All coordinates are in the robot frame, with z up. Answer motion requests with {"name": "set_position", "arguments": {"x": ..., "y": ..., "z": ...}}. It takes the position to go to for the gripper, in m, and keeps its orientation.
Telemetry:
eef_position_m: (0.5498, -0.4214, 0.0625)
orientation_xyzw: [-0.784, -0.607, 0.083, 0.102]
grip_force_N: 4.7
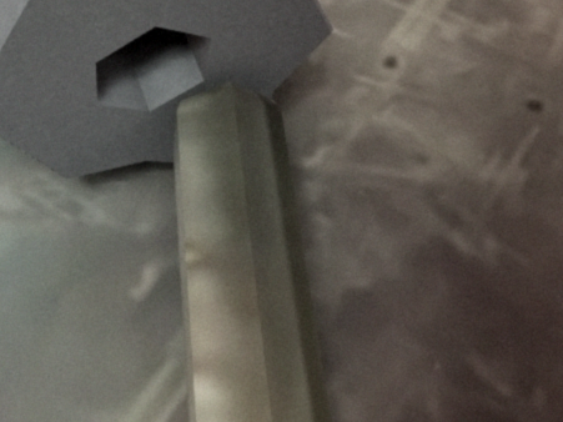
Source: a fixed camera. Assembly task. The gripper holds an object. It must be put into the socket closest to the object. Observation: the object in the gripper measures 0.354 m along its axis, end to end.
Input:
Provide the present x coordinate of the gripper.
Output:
0.5498
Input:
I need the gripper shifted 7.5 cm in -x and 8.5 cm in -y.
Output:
{"name": "set_position", "arguments": {"x": 0.4748, "y": -0.5064, "z": 0.0625}}
